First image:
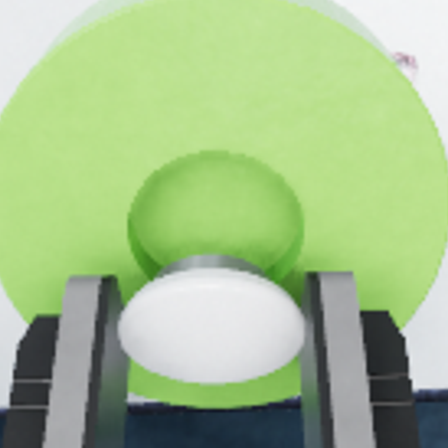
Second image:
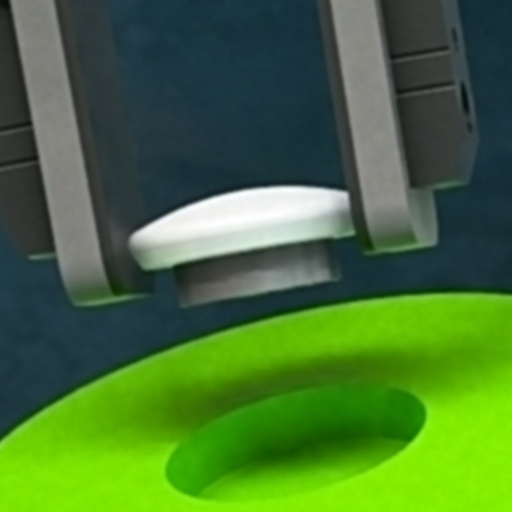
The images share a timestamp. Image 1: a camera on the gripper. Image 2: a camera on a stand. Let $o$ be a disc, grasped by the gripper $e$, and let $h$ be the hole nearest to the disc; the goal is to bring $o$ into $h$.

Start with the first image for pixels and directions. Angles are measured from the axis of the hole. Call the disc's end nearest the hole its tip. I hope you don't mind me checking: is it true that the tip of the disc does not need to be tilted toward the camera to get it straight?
Yes
